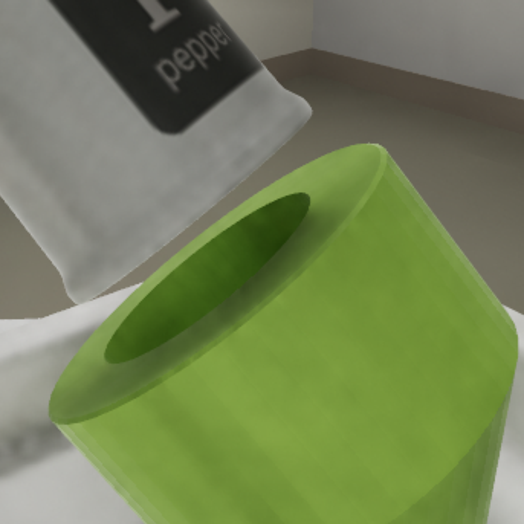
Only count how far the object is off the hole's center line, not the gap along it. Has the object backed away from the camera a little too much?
No
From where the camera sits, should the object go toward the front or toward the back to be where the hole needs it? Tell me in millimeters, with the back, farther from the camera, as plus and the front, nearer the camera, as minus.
+18.9 mm
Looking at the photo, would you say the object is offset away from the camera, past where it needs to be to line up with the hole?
No
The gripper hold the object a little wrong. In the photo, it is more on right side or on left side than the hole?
Right side
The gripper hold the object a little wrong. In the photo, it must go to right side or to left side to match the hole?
Left side
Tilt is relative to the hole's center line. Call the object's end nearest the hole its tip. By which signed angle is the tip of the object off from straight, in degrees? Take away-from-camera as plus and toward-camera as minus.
-5°
